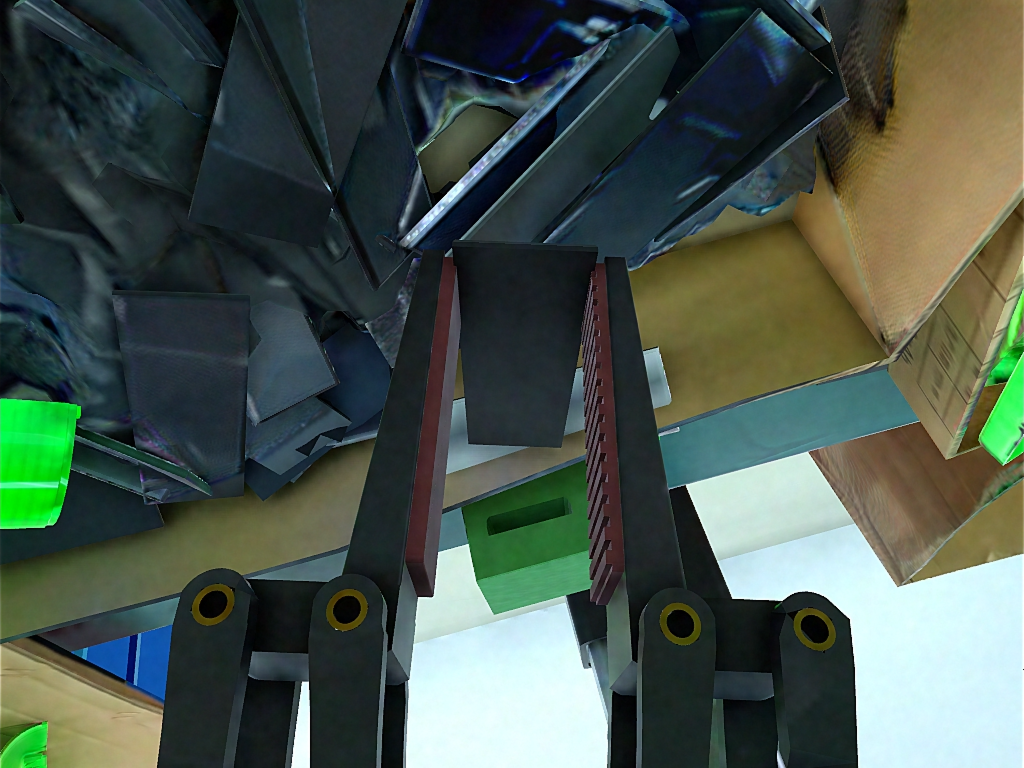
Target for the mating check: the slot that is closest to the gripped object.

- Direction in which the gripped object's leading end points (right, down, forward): [-0.02, 0.53, 0.85]

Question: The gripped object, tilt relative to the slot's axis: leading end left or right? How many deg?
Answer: Left, 7°

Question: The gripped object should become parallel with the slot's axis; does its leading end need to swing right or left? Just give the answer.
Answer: Right
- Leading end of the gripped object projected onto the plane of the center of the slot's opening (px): (530, 511)

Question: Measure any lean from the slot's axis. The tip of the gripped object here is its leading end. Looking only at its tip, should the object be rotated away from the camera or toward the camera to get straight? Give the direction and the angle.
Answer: Toward the camera, 2°

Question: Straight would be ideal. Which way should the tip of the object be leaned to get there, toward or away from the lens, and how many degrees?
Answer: Toward the lens, 2°
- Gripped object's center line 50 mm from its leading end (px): (519, 357)
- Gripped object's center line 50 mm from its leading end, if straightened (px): (496, 356)

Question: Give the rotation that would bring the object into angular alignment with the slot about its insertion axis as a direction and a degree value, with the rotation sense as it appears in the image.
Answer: anticlockwise 15 deg

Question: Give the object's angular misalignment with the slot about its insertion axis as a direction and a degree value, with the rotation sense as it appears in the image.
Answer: clockwise 15 deg
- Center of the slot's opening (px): (528, 515)

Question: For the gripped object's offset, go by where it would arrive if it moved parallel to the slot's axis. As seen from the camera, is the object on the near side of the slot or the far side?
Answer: far

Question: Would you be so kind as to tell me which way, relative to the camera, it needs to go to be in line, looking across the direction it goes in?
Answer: Toward the camera
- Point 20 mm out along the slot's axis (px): (524, 496)

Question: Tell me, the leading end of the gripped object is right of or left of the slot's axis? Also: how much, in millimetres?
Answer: Right, 0.9 mm
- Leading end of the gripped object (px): (514, 442)
